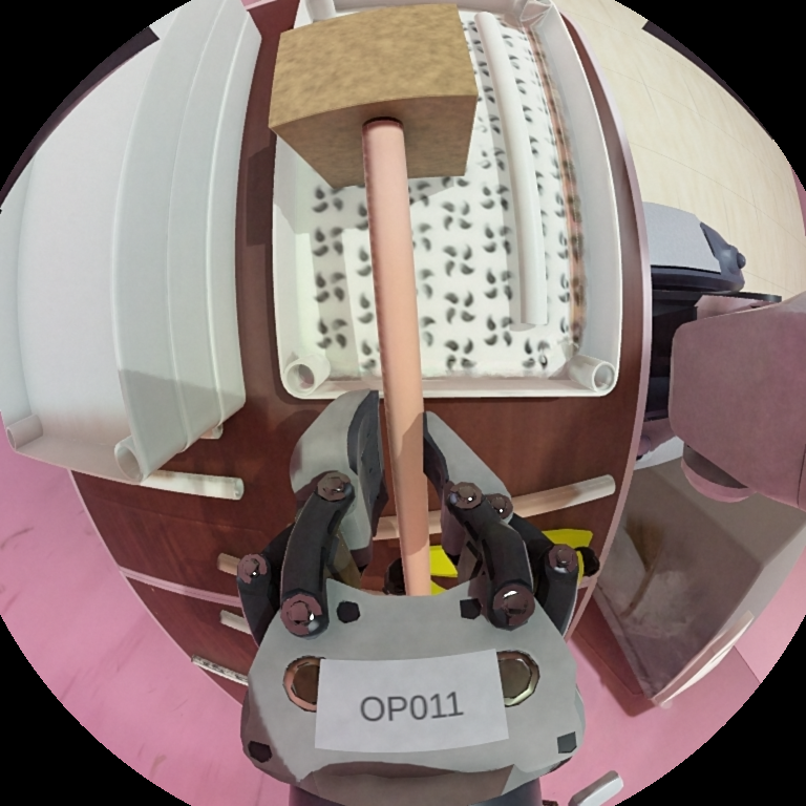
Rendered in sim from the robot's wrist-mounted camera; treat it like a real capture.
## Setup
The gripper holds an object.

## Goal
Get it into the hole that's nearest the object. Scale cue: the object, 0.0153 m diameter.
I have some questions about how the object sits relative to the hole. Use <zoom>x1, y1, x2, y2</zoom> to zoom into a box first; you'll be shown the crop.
<zoom>290, 80, 460, 250</zoom>
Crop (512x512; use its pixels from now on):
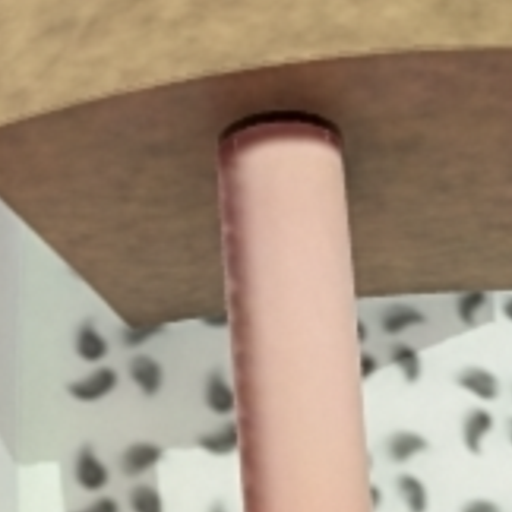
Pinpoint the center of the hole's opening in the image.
[279, 143]
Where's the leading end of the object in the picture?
[278, 150]
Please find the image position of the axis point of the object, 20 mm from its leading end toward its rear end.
[289, 282]
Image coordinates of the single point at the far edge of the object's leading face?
[279, 175]
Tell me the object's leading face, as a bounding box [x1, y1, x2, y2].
[216, 122, 340, 175]
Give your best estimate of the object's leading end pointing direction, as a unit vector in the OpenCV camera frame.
[-0.07, -0.93, -0.36]
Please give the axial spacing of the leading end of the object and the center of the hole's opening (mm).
3 mm
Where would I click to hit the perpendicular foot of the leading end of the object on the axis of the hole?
[280, 160]
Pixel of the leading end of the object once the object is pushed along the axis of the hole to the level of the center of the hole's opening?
[277, 133]
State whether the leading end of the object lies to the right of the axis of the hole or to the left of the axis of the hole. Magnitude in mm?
0 mm
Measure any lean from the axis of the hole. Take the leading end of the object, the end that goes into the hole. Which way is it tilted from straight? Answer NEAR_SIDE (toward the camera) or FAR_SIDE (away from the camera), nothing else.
NEAR_SIDE
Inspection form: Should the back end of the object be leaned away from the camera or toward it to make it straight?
The back end should be leaned 5° toward the camera.
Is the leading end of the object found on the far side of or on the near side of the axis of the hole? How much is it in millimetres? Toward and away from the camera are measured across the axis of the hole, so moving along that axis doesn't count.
Near side, 3 mm
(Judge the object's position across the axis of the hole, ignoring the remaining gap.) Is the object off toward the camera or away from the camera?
toward the camera
